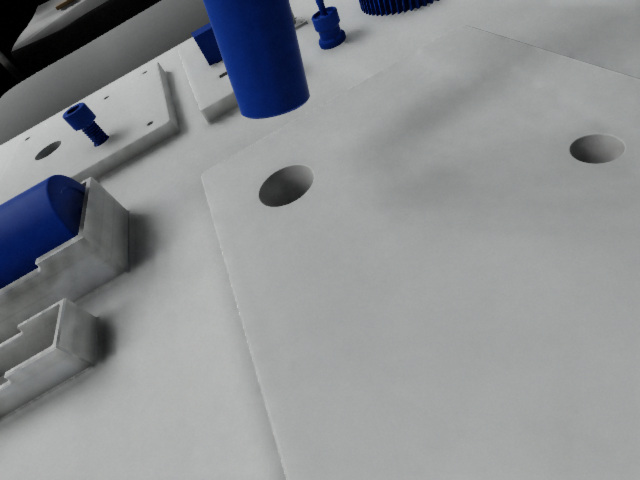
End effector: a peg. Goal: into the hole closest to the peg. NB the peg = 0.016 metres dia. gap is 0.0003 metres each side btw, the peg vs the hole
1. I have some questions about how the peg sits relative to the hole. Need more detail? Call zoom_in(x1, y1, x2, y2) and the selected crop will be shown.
zoom_in(80, 0, 390, 310)
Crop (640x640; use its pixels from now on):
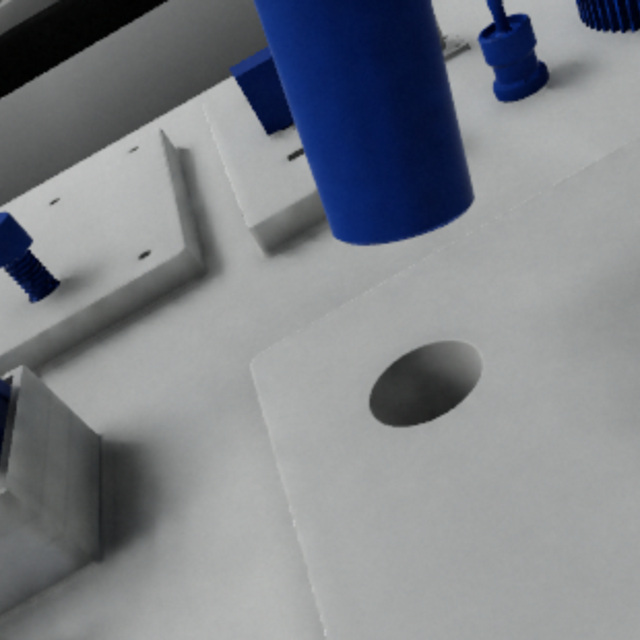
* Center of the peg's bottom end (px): x=404, y=217
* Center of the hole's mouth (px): x=424, y=381
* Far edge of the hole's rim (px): x=410, y=350
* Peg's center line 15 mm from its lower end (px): x=362, y=66
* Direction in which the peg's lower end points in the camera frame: [0.21, 0.78, 0.59]
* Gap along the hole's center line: 25 mm
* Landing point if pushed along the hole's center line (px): x=485, y=382
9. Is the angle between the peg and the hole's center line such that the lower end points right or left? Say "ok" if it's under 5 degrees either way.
Left
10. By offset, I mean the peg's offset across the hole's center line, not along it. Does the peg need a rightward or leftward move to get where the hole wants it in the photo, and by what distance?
Leftward, 7 mm
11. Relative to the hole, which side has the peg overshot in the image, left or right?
Right
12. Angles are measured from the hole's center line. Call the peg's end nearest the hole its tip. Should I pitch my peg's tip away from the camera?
Yes.
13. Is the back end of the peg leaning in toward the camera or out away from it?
away
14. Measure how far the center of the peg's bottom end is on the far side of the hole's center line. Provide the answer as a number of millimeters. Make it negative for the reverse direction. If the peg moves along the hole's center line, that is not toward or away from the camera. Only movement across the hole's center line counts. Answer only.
-7
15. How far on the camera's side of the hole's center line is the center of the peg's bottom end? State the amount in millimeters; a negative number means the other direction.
7
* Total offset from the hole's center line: 10 mm
